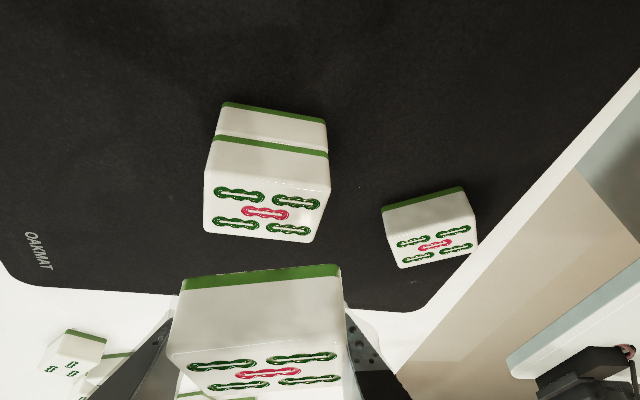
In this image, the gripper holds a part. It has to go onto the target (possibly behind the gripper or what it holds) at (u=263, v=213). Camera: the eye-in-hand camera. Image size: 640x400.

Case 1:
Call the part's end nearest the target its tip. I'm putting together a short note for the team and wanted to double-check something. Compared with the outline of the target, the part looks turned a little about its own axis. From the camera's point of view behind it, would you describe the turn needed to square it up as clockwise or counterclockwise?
Clockwise

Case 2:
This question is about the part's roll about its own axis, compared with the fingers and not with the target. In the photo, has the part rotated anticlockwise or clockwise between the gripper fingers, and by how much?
It has rotated 8° anticlockwise between the fingers.

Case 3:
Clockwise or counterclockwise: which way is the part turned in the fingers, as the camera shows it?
counterclockwise

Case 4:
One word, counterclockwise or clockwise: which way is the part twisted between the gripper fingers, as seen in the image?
counterclockwise

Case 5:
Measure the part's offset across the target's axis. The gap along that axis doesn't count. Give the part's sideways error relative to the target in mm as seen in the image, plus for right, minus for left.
+4.3 mm
